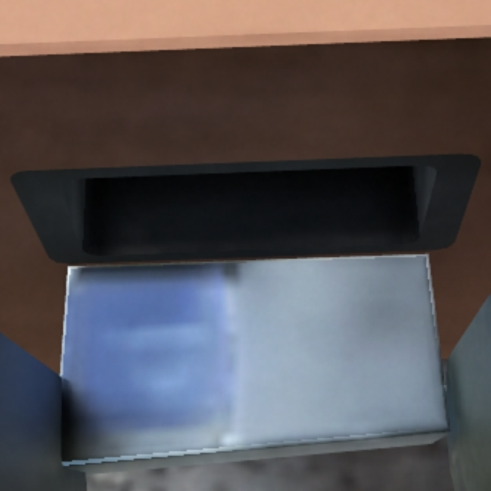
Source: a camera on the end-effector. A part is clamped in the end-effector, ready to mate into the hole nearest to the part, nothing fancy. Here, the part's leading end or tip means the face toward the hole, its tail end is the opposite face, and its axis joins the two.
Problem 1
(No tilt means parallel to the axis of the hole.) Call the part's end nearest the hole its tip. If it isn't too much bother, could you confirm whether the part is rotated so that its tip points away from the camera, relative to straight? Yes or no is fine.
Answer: No
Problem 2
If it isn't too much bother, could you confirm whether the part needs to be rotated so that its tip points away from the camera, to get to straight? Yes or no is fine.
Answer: Yes
